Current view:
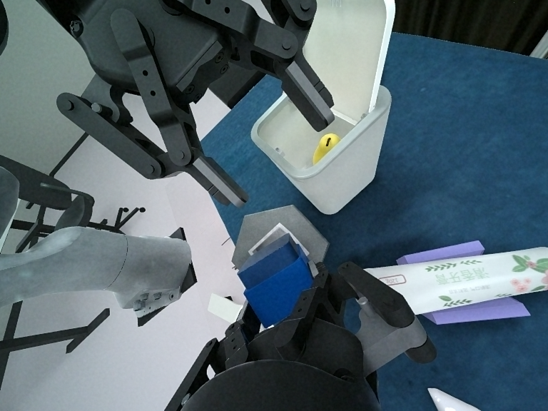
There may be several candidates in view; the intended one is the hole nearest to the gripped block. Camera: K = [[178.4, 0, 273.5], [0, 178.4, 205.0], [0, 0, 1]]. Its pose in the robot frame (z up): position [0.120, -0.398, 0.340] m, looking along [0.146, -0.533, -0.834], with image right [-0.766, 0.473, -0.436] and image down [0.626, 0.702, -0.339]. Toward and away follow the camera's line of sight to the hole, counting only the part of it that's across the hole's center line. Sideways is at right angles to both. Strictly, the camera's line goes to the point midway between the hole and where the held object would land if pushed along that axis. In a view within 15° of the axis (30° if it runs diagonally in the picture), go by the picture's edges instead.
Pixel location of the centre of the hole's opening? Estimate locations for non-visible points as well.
(277, 252)
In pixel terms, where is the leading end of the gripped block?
(280, 263)
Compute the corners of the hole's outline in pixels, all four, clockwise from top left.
(251, 252), (280, 225), (305, 253), (274, 279)
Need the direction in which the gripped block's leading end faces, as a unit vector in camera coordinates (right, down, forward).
[0.08, -0.01, 1.00]
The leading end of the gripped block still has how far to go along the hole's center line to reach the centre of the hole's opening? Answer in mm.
Unclear at this size: roughly 37 to 68 mm. A closer look would settle it.
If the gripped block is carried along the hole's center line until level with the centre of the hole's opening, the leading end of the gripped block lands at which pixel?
(286, 249)
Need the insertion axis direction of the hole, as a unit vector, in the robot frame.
[0.00, -0.46, -0.89]
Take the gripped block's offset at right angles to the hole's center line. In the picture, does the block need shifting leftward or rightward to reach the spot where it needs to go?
It needs shifting leftward.
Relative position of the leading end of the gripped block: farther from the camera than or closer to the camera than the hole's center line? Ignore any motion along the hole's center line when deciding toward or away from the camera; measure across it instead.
closer
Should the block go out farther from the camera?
Yes
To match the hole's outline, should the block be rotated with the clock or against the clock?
against
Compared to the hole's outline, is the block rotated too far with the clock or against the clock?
with
